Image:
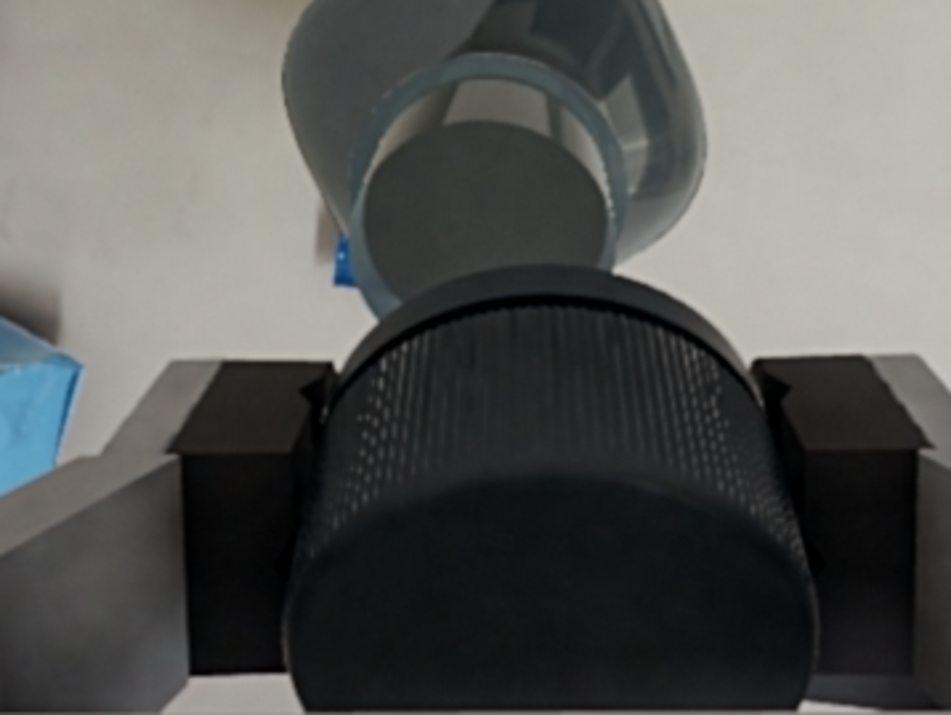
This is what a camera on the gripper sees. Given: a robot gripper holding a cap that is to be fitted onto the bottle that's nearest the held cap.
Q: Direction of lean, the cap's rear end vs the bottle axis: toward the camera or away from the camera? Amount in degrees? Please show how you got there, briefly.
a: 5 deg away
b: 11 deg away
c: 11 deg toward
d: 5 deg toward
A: If it were straight, the cap would be seen about 37° from end-on
It's seen about 48° from end-on
Its rear end leans 48 - 37 = 11° away from the camera, so its leading end points toward the camera
=> b
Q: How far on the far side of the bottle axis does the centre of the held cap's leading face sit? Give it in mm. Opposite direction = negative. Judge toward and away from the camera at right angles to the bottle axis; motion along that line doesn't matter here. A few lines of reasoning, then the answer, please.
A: Leading end at (543,444), bottle at (482,248)
Gap along the axis ≈ 31.1 mm
Pushed straight on, it lands at (539,269)
Its miss has a component of 18.8 px away from the camera
Scale that way ≈ 7.65 px/mm
Offset = 18.8 / 7.65 = 2.5 mm
=> 2.5
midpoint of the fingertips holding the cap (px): (542,421)
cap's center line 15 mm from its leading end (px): (549,614)
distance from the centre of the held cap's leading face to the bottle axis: 7.4 mm
